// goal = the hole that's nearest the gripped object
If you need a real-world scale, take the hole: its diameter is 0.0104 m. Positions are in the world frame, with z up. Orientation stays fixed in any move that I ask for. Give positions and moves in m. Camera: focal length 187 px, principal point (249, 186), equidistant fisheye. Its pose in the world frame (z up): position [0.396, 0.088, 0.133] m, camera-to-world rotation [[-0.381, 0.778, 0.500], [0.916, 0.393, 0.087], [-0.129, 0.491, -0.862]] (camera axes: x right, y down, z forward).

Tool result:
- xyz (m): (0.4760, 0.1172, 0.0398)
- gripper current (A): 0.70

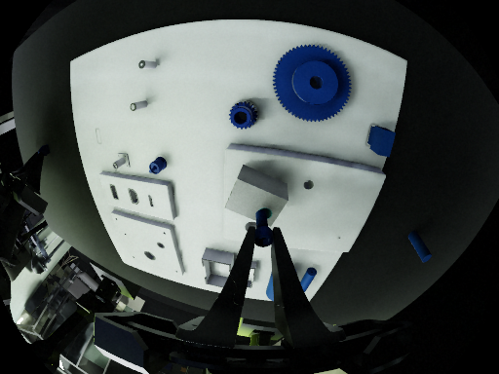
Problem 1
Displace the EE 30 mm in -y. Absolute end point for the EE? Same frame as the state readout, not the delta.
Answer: (0.4760, 0.0872, 0.0398)

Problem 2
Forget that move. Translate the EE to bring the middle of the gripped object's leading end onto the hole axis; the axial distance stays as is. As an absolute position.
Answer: (0.4783, 0.1212, 0.0398)
